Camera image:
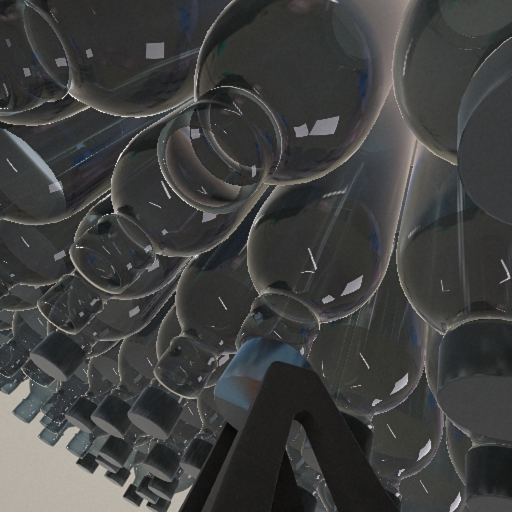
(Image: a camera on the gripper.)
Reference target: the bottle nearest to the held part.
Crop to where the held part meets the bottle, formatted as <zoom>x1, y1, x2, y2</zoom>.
<zoom>220, 310, 370, 460</zoom>
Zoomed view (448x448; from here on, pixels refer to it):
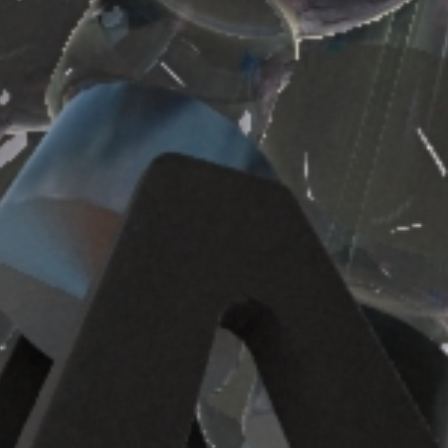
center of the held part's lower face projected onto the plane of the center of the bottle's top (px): (178, 154)

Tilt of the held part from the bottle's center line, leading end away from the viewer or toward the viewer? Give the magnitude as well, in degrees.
10 degrees away
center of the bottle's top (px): (142, 137)
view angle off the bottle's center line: 60 degrees
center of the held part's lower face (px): (166, 183)

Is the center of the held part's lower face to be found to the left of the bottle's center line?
no

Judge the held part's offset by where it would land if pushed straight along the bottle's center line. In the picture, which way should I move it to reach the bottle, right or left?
left
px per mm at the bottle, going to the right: 8.9
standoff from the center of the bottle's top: 4 mm
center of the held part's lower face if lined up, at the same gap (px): (129, 165)
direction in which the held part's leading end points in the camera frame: [0.41, -0.47, 0.78]
